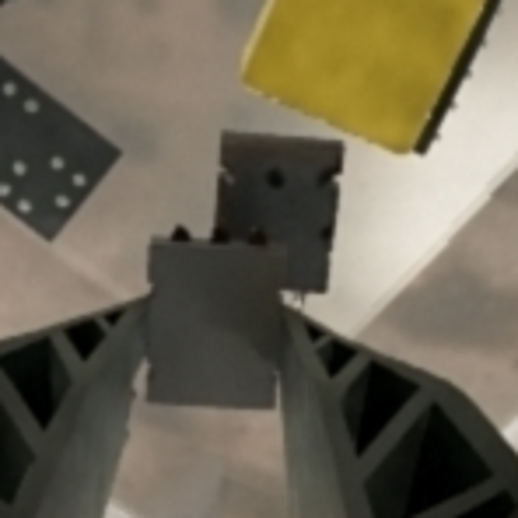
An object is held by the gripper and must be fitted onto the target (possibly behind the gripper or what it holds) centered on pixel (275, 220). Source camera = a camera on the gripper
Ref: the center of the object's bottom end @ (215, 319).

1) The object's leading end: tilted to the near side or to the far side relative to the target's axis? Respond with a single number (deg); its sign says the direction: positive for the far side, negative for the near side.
+6

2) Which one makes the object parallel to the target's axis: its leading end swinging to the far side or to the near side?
near side

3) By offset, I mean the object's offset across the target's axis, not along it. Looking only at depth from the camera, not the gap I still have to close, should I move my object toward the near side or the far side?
Toward the near side.

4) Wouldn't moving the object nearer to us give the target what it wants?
Yes

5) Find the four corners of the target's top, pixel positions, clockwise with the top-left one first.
(219, 137), (346, 147), (327, 296), (208, 286)

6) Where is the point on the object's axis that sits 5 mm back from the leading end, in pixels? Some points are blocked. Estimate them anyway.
(214, 332)

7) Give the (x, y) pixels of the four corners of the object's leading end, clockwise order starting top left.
(152, 234), (286, 241), (274, 396), (149, 389)

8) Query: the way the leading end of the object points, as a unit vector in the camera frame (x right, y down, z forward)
[0.08, -0.13, 0.99]

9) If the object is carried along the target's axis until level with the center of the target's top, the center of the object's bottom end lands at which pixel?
(221, 280)

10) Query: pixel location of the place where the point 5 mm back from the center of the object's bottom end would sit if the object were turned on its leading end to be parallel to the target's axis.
(213, 335)
